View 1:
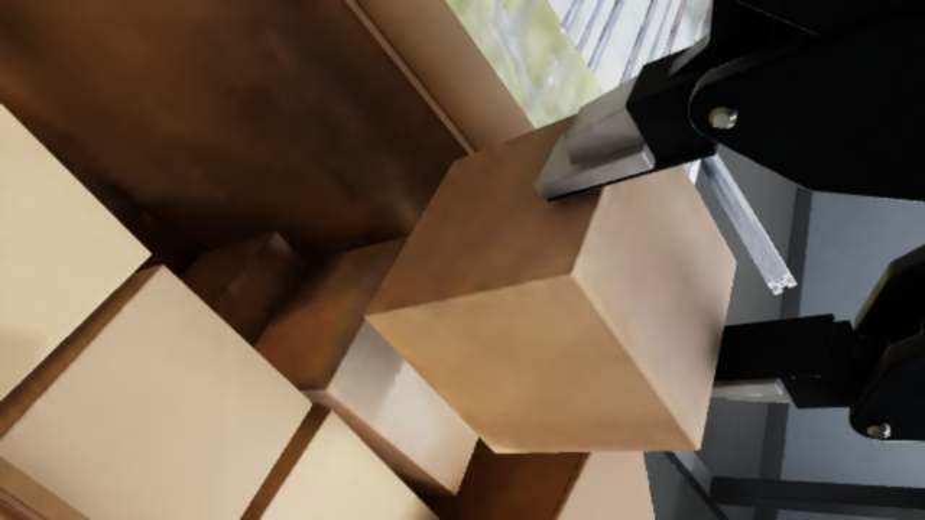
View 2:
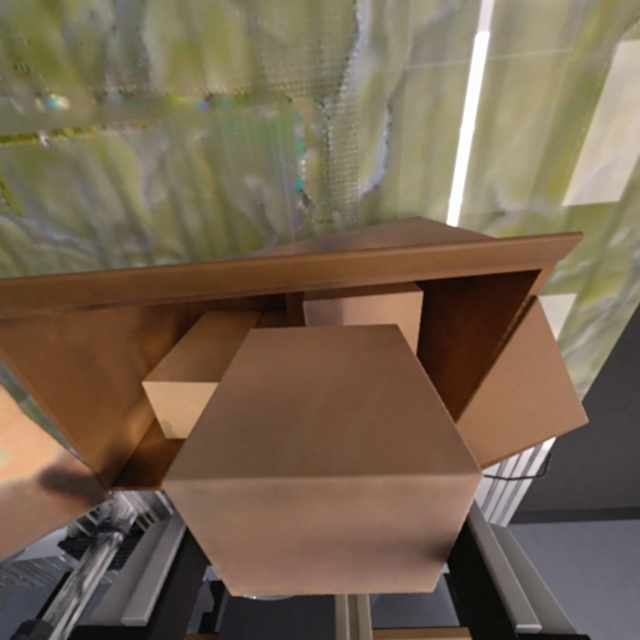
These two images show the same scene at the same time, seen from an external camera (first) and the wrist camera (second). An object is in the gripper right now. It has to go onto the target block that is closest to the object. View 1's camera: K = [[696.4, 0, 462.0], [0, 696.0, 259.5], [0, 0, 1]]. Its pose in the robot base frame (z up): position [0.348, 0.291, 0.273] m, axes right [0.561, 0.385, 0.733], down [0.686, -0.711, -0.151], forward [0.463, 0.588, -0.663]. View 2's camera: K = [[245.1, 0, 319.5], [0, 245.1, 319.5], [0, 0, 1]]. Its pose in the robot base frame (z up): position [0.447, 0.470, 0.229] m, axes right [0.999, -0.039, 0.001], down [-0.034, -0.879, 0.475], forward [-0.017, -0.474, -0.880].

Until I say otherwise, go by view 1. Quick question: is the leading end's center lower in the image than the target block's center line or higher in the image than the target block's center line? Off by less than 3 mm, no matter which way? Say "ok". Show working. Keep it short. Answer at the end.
Leading end at [473, 304], target block at [250, 304]
Gap along the axis ≈ 86.6 mm
Pushed straight on, it lands at [292, 331]
Its miss has a component of 33.6 px toward the bottom of the picture
Scale that way ≈ 2.87 px/mm
Offset = 33.6 / 2.87 = 11.7 mm
So: Lower
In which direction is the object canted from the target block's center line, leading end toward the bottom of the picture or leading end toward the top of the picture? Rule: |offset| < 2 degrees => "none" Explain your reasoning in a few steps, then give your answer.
Leading end at [473, 304]
50 mm back along its center line: [639, 280]
If it were straight, that would be at [638, 280]
The difference has a component of 0.4 px toward the top of the picture
At about 4.44 px/mm, that's 0.4 / 4.44 = 0.1 mm
Its rear end leans asin(0.1 / 50) = 0° that way
So: none
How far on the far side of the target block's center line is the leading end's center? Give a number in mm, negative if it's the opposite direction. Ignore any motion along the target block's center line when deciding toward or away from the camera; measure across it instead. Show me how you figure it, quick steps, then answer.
View 1: leading end at [473, 304], target block at [250, 304]
View 2: leading end at [326, 381], target block at [299, 306]
Let g be the gap along the axis, d the offset away from view 1's camera, and s the offset downward in view 1
s ≈ 11.7 mm
In view 1 it looks 57.0 mm out along the axis: 0.52 g + 0.85 d - 0.04 s = 57.0
In view 2 it looks 30.4 mm out along the axis: 0.43 g - 0.8 d + 0.42 s = 30.4
Solving: g = 86.5 mm, d = 14.7 mm
So: 14.7
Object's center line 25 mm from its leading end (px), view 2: [328, 430]
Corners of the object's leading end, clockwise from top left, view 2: [249, 328], [399, 322], [387, 423], [269, 426]
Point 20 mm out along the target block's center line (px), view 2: [297, 318]
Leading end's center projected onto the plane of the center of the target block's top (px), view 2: [323, 301]
